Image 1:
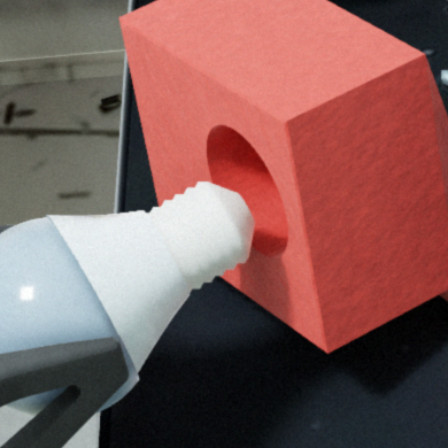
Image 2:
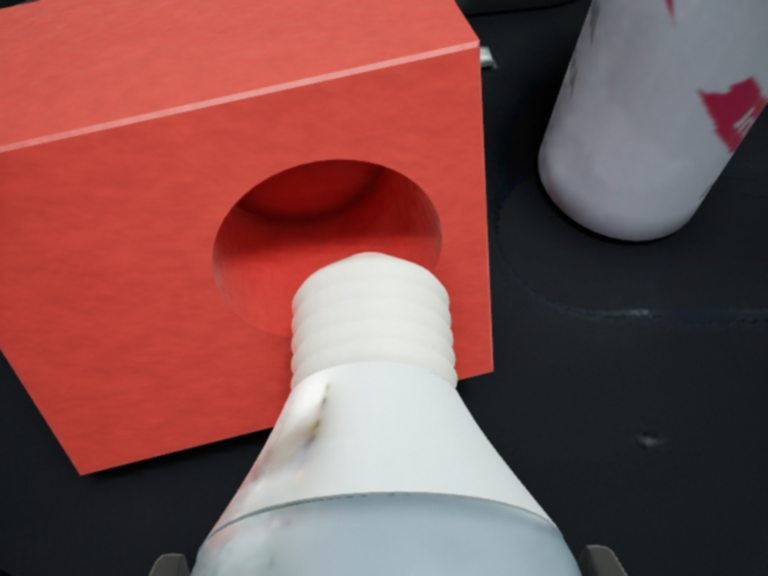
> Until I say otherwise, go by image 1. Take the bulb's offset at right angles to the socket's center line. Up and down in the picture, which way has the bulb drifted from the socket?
Down
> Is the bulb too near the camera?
Yes
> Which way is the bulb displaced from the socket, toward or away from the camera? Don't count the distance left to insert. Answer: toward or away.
toward
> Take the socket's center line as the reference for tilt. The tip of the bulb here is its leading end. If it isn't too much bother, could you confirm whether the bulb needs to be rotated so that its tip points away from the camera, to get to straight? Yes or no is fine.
Yes
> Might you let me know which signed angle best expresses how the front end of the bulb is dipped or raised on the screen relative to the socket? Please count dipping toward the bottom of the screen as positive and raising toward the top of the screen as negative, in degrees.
-3°
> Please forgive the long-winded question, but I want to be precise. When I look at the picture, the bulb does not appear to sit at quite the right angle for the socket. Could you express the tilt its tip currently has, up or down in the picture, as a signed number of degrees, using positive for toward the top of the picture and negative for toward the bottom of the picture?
+3°
